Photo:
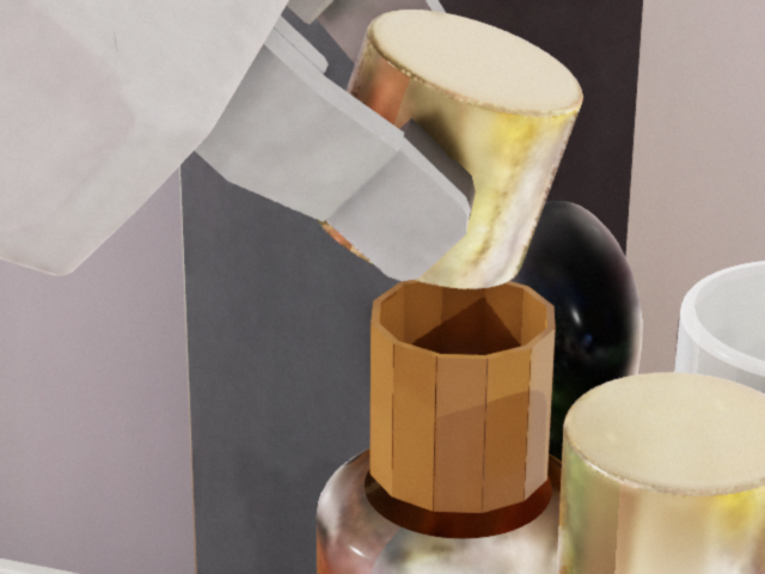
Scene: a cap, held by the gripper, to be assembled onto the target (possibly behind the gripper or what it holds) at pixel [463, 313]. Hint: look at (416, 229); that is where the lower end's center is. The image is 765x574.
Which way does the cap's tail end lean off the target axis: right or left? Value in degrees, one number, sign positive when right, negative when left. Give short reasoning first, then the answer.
Lower end at (416, 229)
30 mm back along its center line: (468, 81)
If it were straight, that would be at (419, 71)
The difference has a component of 50.1 px right
At about 5.79 px/mm, that's 50.1 / 5.79 = 8.7 mm
Its tail end leans asin(8.7 / 30) = 17° that way, so its lower end points left
So: 17

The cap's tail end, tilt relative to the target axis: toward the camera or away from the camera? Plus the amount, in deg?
1° toward

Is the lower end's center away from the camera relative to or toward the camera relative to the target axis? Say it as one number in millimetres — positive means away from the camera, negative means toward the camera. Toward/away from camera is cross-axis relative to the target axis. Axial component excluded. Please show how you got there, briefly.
Lower end at (416, 229), target at (463, 313)
Gap along the axis ≈ 16.2 mm
Pushed straight on, it lands at (415, 310)
Its miss has a component of 2.2 px away from the camera
Scale that way ≈ 2.48 px/mm
Offset = 2.2 / 2.48 = 0.9 mm
So: 0.9

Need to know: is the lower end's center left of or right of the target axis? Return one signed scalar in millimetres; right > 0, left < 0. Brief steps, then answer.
Lower end at (416, 229), target at (463, 313)
Gap along the axis ≈ 16.2 mm
Pushed straight on, it lands at (415, 310)
Its miss has a component of 48.2 px left
Scale that way ≈ 5.47 px/mm
Offset = 48.2 / 5.47 = 8.8 mm
So: -8.8

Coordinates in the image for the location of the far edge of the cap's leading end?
(419, 183)

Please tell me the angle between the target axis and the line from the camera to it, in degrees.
63

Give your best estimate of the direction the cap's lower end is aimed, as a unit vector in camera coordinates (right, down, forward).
[-0.29, 0.84, 0.45]

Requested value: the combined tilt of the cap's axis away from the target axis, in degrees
17
